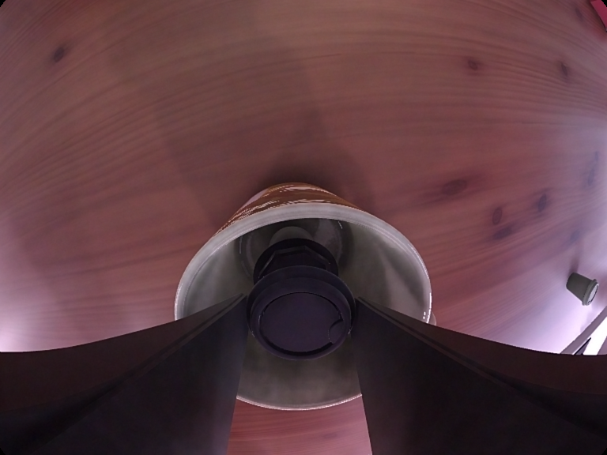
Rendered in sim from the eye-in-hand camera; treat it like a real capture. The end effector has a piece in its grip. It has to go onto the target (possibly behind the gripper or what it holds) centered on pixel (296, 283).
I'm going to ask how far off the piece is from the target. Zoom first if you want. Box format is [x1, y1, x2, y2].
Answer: [240, 240, 390, 390]
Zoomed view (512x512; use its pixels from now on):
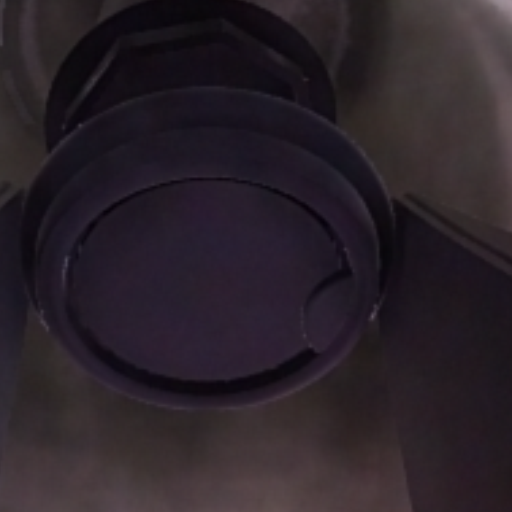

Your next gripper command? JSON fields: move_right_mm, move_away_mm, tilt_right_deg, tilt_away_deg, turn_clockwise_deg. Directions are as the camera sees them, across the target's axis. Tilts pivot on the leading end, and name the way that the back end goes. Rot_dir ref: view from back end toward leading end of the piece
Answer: {"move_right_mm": 0.1, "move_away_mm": 0.4, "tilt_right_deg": 4, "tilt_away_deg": 0, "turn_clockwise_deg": 0}
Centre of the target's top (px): [193, 147]
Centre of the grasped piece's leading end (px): [206, 251]
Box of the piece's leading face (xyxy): [19, 86, 393, 379]
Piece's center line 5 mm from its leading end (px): [207, 283]
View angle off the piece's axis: 37 degrees
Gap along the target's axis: 20.8 mm
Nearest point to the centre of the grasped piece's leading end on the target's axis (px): [208, 254]
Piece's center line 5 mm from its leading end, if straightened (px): [211, 283]
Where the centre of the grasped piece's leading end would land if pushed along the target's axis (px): [191, 144]
